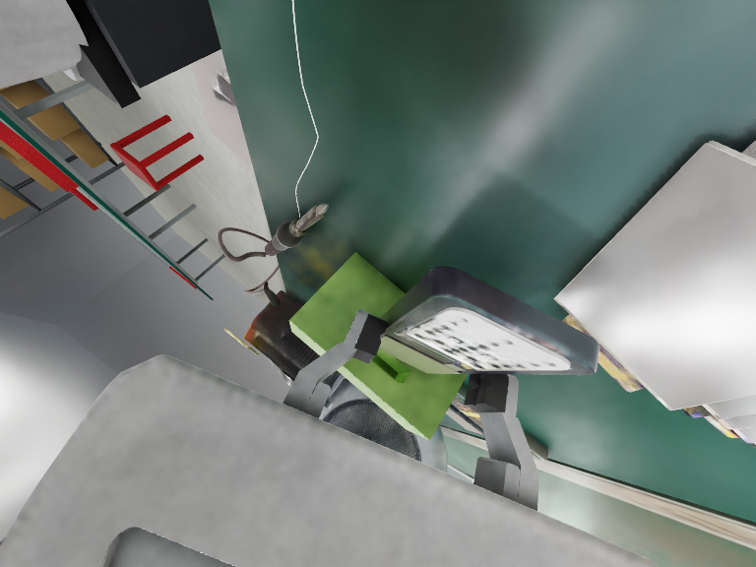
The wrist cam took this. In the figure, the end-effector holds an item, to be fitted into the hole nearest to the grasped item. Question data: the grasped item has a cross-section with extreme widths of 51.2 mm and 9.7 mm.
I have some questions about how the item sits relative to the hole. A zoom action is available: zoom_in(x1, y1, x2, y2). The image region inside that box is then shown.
zoom_in(270, 130, 660, 520)
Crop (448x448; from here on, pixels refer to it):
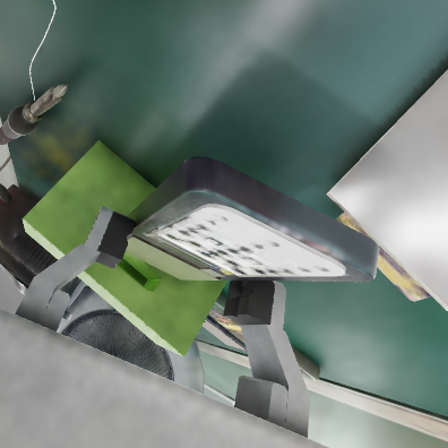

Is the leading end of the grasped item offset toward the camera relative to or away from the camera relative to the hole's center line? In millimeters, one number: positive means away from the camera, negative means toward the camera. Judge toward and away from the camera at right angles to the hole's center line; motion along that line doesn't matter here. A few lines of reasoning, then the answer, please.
Leading end at (146, 255), hole at (123, 257)
Gap along the axis ≈ 2.2 mm
Pushed straight in, it lands at (145, 255)
Its miss has a component of 21.3 px away from the camera
Scale that way ≈ 1.59 px/mm
Offset = 21.3 / 1.59 = 13.4 mm
So: 13.4

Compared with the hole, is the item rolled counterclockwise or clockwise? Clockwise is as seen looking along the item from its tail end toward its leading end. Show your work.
Across its leading end, its midline runs from (143, 262) to (149, 248)
Matched to the hole, that would run from (141, 261) to (150, 249)
So it's rolled about 14° counterclockwise
So: Counterclockwise

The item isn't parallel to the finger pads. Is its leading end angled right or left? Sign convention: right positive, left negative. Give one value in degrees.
-2

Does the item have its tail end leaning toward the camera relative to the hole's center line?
Yes
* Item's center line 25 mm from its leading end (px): (158, 252)
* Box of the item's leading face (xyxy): [114, 233, 182, 276]
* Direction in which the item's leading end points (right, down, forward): [-0.18, 0.30, 0.94]
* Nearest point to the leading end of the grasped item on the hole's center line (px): (124, 257)
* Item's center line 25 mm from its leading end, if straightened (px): (160, 250)
